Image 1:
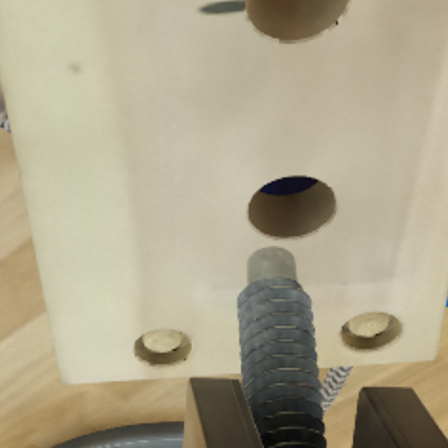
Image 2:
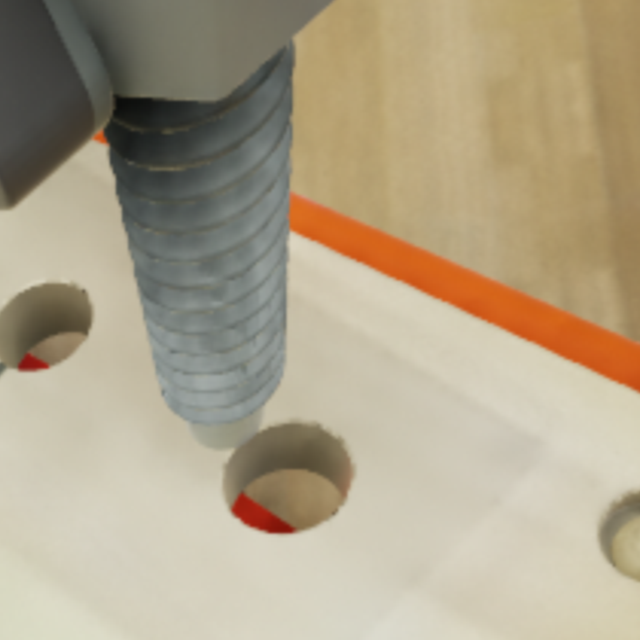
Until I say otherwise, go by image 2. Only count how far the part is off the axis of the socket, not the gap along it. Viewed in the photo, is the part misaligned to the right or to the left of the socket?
Left

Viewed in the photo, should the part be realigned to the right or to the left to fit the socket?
Right

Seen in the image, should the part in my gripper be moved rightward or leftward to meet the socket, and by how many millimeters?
Rightward, 5.7 mm

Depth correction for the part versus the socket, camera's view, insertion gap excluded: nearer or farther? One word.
farther

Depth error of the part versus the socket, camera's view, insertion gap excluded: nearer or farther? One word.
nearer

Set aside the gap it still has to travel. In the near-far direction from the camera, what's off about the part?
It's too near the camera.

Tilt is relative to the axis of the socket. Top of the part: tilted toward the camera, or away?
Toward

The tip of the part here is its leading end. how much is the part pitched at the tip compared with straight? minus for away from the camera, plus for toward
-3°
